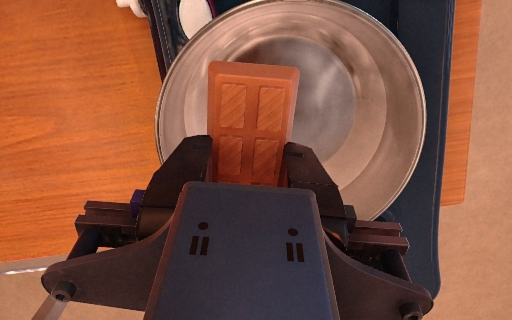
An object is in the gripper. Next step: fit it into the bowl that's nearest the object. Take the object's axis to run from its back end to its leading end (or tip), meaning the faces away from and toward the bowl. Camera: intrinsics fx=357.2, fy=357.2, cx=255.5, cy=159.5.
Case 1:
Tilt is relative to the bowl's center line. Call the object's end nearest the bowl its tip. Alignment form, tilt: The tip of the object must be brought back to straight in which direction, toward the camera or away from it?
The tip must be brought back 5° away from the camera.
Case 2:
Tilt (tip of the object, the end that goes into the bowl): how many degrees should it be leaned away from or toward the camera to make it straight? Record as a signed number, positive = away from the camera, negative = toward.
5°
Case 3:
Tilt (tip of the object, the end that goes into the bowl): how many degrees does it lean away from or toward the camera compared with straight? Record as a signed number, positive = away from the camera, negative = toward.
-5°
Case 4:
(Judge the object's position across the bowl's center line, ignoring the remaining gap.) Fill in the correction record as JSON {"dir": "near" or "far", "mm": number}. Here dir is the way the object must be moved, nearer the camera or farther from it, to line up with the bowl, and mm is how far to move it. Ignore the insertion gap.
{"dir": "far", "mm": 2.3}
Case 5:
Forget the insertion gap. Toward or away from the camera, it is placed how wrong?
Too much toward the camera
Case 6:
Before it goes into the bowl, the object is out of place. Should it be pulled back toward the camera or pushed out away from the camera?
Pushed out
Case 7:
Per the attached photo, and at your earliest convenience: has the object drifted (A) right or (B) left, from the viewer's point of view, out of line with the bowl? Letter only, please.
B
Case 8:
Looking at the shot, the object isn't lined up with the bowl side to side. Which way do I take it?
Right
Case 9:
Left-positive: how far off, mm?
17.8 mm
